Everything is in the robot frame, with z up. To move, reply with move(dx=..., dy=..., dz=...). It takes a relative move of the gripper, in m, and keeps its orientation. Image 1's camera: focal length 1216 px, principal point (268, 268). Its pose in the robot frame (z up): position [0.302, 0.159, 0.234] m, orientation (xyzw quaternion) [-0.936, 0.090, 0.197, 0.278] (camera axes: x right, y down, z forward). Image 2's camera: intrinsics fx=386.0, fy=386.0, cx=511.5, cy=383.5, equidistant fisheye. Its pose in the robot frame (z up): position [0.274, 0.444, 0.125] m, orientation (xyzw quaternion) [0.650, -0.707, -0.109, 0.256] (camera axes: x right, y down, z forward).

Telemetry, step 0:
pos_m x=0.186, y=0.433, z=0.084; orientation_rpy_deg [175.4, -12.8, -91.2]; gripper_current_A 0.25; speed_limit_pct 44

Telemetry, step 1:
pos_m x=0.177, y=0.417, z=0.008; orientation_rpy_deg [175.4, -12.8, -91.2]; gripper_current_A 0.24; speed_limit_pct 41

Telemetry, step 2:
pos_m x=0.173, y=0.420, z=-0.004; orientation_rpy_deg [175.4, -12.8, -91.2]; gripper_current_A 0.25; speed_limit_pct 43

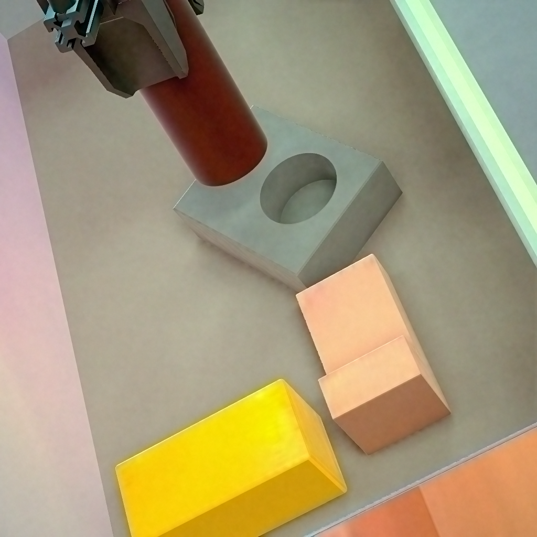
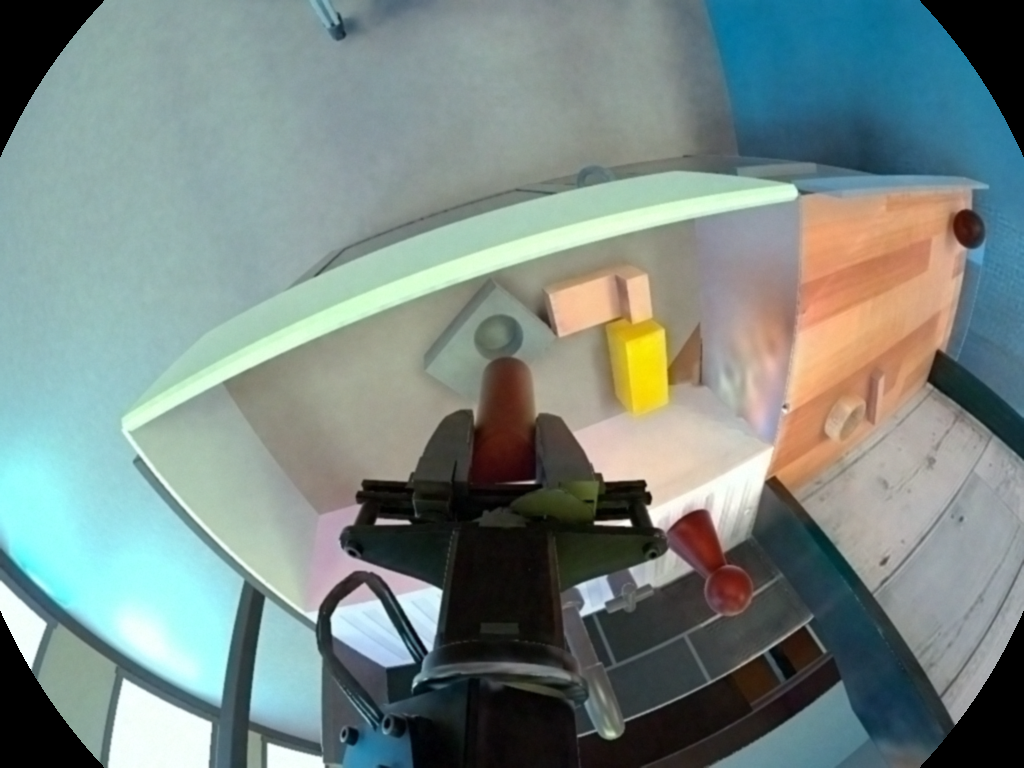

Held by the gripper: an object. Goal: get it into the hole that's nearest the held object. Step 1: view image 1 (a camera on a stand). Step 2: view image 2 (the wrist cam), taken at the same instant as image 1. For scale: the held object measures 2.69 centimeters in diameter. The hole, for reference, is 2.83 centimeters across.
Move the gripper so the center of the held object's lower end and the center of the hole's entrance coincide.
move(dx=0.013, dy=-0.001, dz=-0.024)
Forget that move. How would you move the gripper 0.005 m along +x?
move(dx=0.005, dy=0.000, dz=0.000)
